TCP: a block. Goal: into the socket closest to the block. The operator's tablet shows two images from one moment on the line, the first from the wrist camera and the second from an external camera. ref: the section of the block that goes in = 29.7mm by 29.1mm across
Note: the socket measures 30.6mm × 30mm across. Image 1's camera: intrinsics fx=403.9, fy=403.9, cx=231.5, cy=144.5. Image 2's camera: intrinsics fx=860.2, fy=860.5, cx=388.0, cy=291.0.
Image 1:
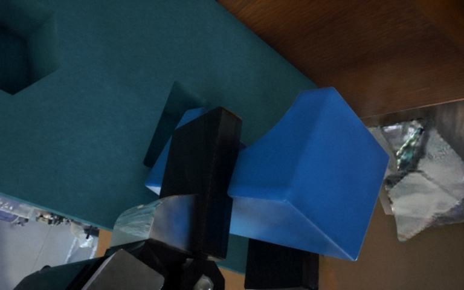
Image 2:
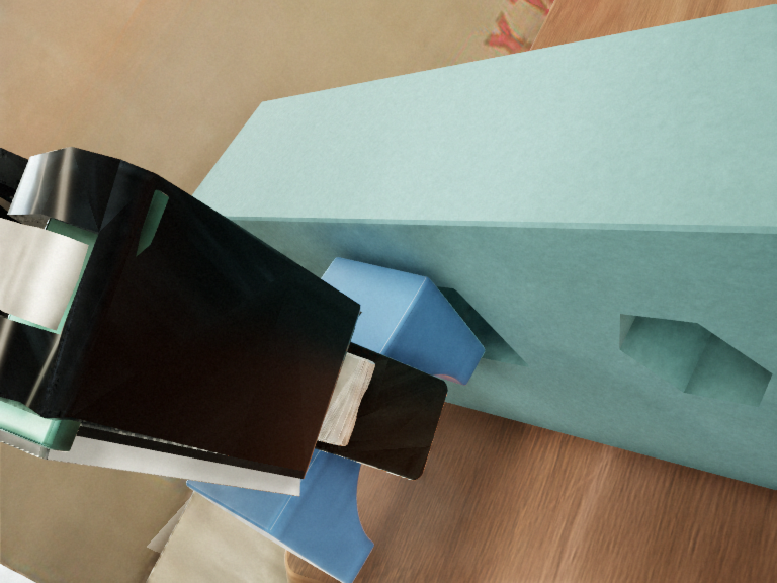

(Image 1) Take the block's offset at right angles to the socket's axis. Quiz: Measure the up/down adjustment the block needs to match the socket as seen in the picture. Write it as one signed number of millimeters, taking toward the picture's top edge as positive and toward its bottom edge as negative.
+10.1 mm
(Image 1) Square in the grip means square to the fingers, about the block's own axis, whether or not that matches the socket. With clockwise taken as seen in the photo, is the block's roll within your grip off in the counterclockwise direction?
No
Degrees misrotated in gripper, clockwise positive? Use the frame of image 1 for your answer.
+10.9°
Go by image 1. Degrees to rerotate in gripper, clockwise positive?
-10.9°
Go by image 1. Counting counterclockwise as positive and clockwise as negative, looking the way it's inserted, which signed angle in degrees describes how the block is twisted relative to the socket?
-10.5°
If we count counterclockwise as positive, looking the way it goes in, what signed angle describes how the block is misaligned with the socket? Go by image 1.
-10.5°
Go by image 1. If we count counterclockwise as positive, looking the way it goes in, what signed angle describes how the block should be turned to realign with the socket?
10.5°
